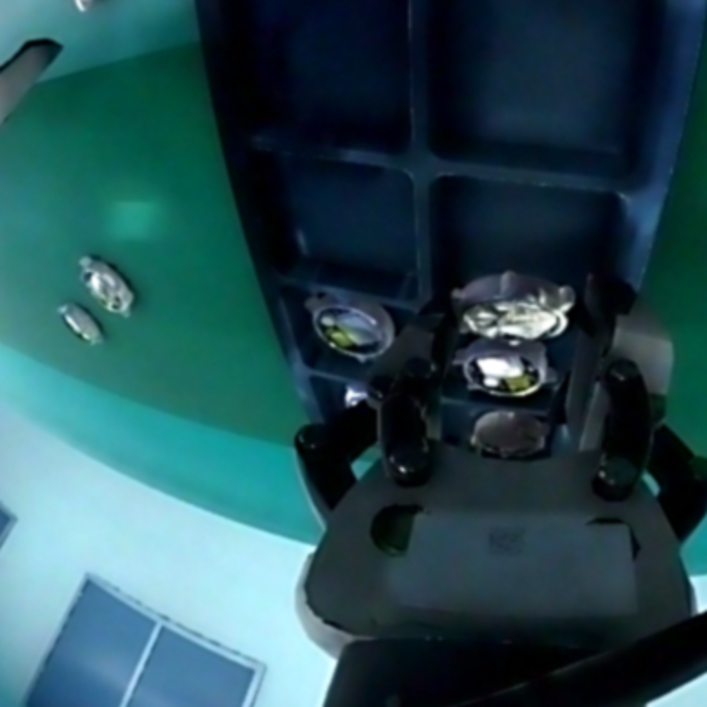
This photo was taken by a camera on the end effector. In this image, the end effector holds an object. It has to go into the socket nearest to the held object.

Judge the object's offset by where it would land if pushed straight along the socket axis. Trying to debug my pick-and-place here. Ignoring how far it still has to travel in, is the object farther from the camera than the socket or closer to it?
Farther
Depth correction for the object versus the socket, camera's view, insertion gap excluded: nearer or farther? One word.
nearer
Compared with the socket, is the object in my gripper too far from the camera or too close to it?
It's too far from the camera.
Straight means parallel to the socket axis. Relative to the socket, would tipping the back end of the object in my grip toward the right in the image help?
No
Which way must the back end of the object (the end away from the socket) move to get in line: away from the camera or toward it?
Toward it
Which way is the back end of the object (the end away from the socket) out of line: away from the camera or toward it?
Away from the camera
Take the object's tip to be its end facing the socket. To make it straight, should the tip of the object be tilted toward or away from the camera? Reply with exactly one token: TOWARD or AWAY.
AWAY
